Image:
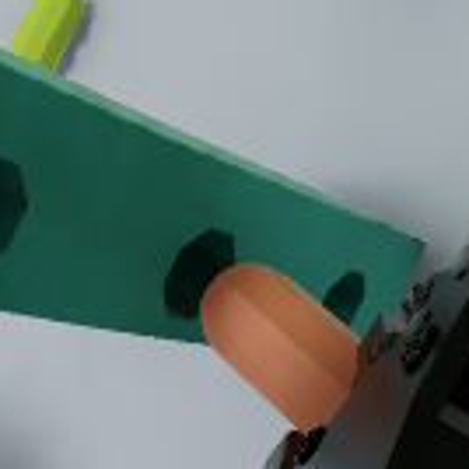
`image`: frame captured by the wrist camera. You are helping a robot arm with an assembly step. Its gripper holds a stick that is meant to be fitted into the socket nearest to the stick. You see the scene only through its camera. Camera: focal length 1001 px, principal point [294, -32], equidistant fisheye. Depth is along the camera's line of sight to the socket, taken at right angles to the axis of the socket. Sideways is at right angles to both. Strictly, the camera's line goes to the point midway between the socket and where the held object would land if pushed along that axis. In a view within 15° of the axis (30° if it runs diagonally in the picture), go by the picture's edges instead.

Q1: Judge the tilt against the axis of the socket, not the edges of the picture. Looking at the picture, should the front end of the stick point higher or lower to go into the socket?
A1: lower
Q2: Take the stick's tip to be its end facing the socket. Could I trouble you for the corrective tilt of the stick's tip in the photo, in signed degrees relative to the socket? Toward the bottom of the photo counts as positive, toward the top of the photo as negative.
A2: +10.3°
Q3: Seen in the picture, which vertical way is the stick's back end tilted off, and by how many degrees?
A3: Down, 10.3°
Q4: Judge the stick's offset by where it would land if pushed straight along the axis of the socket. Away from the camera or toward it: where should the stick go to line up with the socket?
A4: Away from it
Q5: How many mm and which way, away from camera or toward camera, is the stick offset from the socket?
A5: 2.0 mm toward the camera.
